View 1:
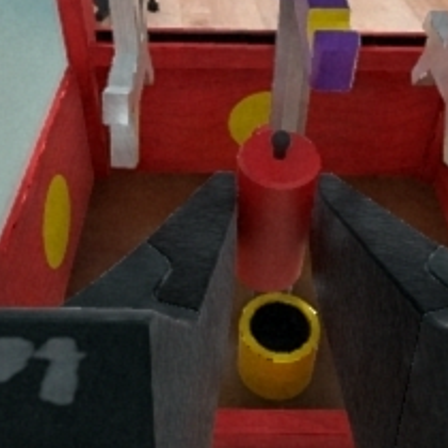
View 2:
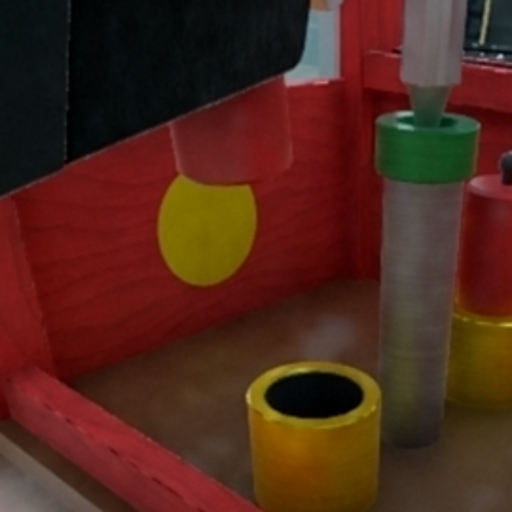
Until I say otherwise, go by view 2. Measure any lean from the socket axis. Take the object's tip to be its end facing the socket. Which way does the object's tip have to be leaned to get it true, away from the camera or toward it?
Toward

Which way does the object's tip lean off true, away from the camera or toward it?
Away

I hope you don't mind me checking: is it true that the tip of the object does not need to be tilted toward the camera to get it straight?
No

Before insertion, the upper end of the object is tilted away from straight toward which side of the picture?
Left

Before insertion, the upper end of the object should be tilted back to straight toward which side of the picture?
Right

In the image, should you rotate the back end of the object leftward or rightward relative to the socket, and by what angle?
Rightward, 4°

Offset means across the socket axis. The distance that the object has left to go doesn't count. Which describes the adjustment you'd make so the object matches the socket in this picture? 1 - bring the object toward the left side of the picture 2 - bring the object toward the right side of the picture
2

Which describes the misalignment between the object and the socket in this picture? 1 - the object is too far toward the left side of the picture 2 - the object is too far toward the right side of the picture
1
